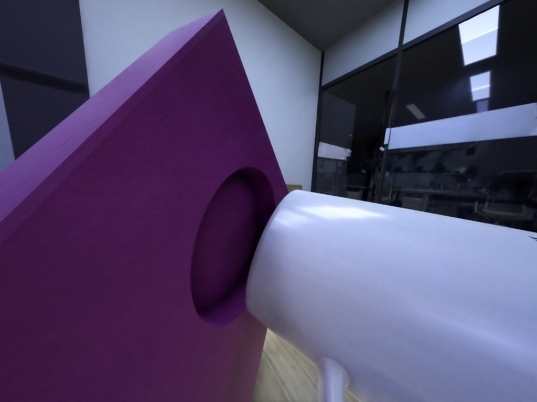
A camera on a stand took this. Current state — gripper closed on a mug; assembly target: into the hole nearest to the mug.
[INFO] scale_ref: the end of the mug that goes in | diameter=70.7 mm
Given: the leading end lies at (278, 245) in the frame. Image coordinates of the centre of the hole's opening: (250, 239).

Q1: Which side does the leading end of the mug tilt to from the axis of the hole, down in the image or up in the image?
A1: up
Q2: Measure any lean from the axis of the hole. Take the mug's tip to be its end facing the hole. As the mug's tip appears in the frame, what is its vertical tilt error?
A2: Tip tilted up
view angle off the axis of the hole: 64°
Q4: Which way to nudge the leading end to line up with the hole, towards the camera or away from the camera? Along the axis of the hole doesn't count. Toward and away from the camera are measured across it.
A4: towards
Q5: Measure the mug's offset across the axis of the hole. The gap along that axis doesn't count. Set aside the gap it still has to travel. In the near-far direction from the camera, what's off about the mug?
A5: It's too far from the camera.
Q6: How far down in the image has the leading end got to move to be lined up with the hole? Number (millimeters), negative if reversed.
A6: -0.1
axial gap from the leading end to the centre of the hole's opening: 9.5 mm
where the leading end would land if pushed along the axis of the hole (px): (263, 242)
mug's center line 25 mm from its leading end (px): (322, 265)
